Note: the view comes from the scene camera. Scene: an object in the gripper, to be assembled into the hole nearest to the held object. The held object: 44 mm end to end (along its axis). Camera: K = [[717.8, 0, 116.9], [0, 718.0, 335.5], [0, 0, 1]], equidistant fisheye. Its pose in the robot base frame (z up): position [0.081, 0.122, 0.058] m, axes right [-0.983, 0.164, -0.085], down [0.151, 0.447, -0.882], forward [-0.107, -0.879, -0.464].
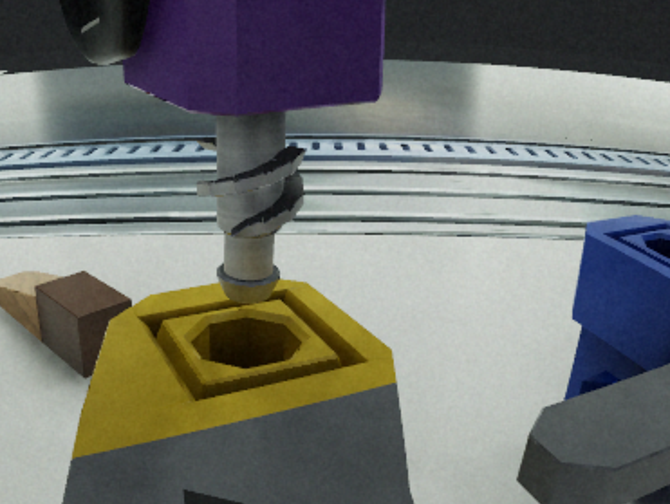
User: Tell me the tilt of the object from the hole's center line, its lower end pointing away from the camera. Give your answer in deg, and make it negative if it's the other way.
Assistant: 3.1
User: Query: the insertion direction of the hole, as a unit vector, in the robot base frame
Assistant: [0.00, 0.00, -1.00]
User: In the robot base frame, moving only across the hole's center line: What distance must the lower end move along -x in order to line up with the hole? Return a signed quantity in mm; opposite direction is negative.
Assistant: -0.3
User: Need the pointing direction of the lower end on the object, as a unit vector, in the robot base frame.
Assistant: [0.02, -0.06, -1.00]
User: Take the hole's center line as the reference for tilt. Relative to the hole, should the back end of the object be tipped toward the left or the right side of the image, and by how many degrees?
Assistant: Toward the left side, 2.0 degrees
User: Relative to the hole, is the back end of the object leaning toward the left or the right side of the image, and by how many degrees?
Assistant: Toward the right side, 2.0 degrees
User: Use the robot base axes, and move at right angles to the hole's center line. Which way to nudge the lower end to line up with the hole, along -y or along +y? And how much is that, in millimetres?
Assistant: +y, 0.3 mm
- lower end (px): (247,294)
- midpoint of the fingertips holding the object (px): (251,35)
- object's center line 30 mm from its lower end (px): (250,19)
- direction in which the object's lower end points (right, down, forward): [0.06, 0.85, 0.52]
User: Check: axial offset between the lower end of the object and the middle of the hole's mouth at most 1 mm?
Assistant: no
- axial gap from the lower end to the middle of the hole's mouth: 5.1 mm
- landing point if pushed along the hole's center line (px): (247,334)
